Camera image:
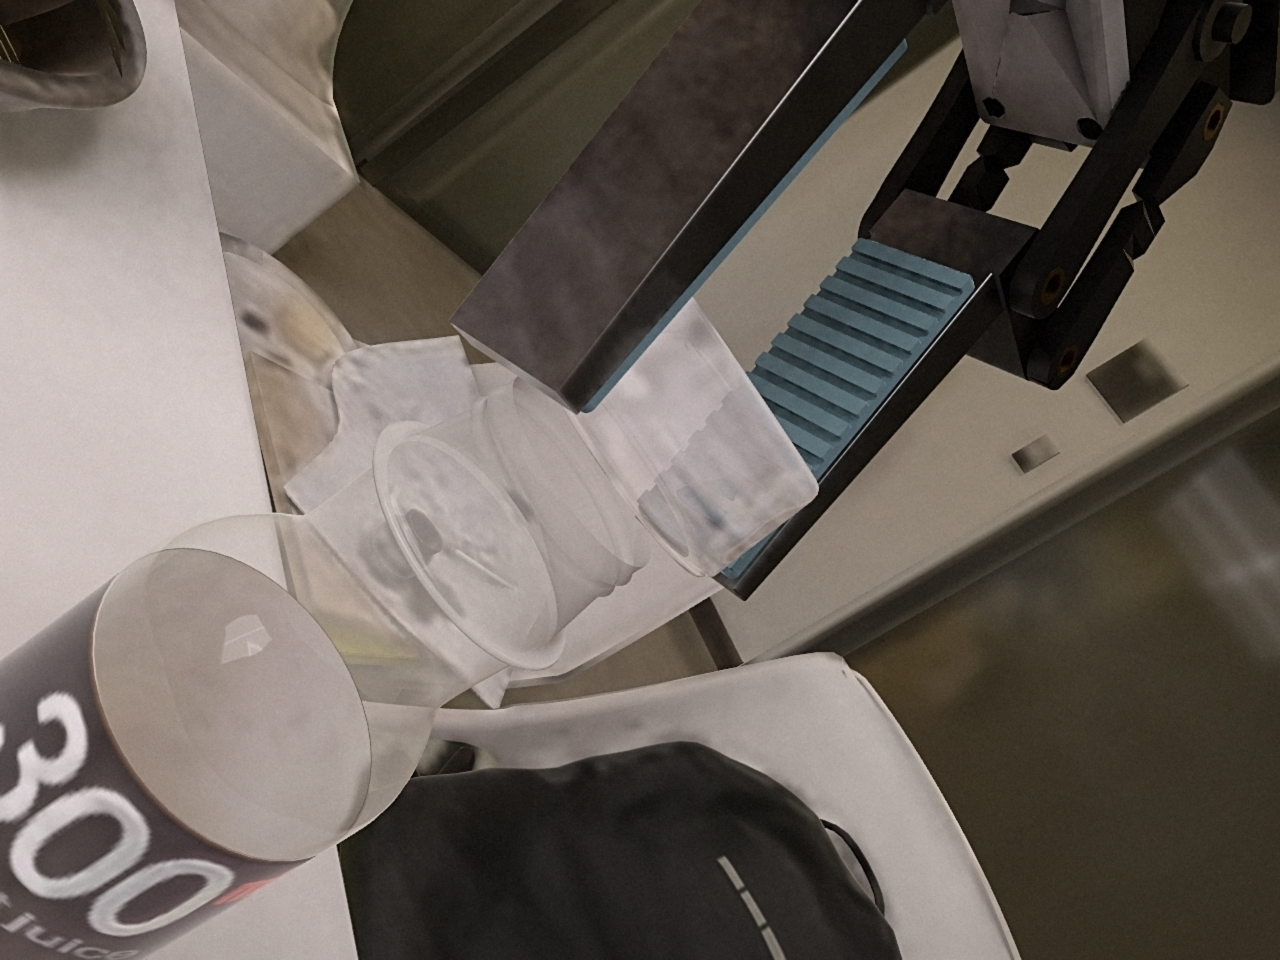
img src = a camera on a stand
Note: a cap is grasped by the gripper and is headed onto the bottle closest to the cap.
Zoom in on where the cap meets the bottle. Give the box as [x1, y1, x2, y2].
[480, 270, 920, 710]
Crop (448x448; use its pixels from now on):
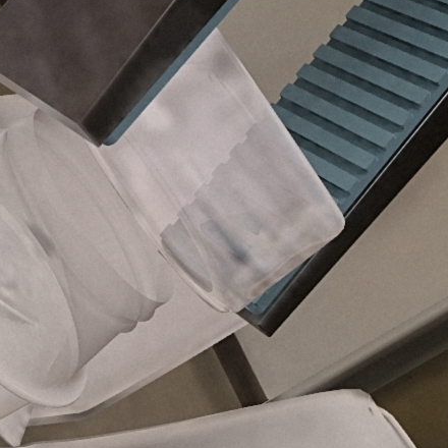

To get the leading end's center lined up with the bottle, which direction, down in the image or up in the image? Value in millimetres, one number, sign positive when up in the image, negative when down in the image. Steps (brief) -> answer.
Leading end at [141, 187], bottle at [89, 215]
Gap along the axis ≈ 8.8 mm
Pushed straight on, it lands at [89, 221]
Its miss has a component of 5.8 px down in the image
Scale that way ≈ 7.23 px/mm
Offset = 5.8 / 7.23 = 0.8 mm
=> +0.8

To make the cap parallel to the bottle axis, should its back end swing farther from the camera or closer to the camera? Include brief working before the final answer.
If it were straight, the cap would be seen about 76° from end-on
It's seen about 82° from end-on
Its back end leans 82 - 76 = 6° farther from the camera, so its leading end points closer to the camera
=> closer

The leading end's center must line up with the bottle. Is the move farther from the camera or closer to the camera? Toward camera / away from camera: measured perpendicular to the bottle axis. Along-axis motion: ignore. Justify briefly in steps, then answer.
Leading end at [141, 187], bottle at [89, 215]
Gap along the axis ≈ 8.8 mm
Pushed straight on, it lands at [89, 221]
Its miss has a component of 3.1 px closer to the camera
Scale that way ≈ 2.12 px/mm
Offset = 3.1 / 2.12 = 1.5 mm
=> farther

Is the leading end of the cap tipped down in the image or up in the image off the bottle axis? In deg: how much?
1° down

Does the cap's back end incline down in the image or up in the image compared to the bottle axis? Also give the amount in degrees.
1° up
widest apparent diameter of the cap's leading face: 316 px
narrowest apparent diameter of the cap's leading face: 43 px
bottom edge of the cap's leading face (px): [229, 315]
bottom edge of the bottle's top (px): [156, 315]
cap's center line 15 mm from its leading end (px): [233, 124]
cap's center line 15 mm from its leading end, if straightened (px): [233, 125]
